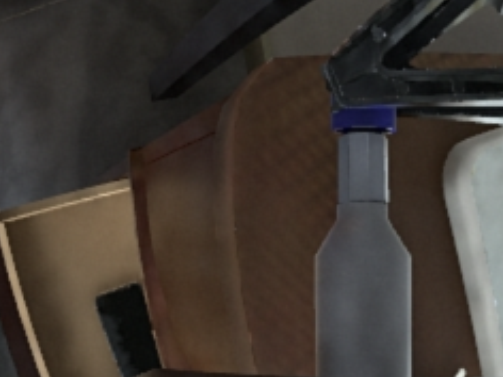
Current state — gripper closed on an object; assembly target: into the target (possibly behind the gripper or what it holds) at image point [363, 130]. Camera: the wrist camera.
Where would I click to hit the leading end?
(362, 138)
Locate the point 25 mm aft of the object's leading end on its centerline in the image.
(364, 228)
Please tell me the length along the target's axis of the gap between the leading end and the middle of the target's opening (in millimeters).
2.0
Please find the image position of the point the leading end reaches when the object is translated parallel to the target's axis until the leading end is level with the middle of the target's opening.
(362, 131)
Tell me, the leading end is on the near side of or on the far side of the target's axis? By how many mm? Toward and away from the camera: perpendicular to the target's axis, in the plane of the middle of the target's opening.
Can't tell exactly from this view: probably between 6.0 mm to the near side and 13.0 mm to the far side. A closer look or another angle would help.
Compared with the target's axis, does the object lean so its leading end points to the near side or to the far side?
Far side
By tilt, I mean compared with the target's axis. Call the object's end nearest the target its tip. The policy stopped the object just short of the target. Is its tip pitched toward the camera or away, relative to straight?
Its tip is pitched away from the camera.
